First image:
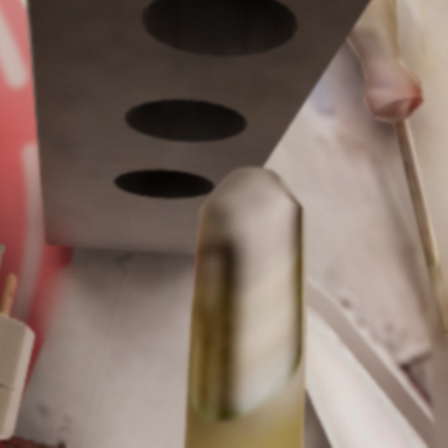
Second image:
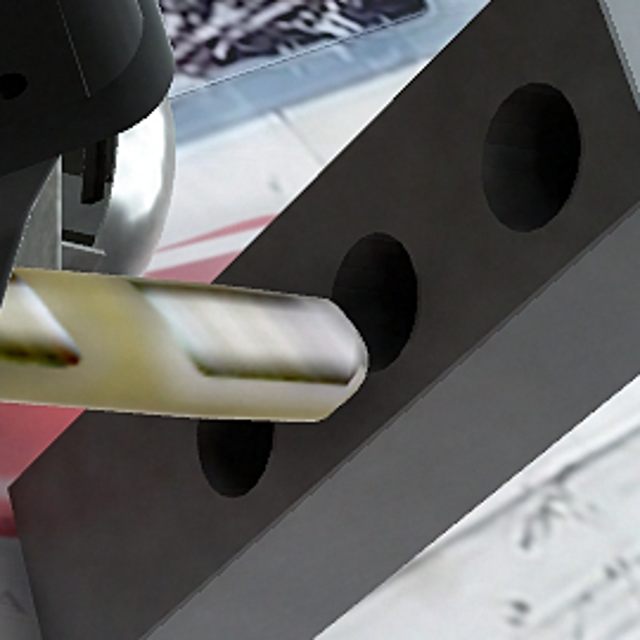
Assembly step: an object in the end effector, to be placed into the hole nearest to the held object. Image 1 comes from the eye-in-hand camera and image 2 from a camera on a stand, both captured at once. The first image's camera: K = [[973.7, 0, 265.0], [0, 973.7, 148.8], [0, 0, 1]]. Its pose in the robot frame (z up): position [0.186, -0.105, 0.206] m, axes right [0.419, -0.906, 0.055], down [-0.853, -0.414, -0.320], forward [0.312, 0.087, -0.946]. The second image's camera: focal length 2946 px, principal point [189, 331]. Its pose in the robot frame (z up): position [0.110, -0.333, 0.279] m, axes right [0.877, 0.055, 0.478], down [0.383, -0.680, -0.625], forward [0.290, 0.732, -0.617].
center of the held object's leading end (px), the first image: [254, 173]
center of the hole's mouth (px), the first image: [186, 122]
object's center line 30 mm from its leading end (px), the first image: [245, 409]
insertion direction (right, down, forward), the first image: [0.02, -0.95, 0.32]
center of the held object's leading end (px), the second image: [352, 362]
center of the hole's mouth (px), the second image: [373, 302]
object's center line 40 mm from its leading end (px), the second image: [40, 337]
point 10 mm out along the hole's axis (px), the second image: [302, 295]
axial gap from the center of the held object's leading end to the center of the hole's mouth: 6.7 mm
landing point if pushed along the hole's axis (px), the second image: [400, 367]
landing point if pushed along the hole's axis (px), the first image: [255, 125]

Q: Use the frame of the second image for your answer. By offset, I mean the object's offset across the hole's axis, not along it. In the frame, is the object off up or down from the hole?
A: down

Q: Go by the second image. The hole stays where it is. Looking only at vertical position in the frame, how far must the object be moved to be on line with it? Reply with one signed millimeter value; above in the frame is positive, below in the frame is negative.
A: +6.9 mm

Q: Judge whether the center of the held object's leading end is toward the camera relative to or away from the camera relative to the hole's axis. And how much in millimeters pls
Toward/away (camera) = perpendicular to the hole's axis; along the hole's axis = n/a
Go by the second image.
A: toward, 6.1 mm
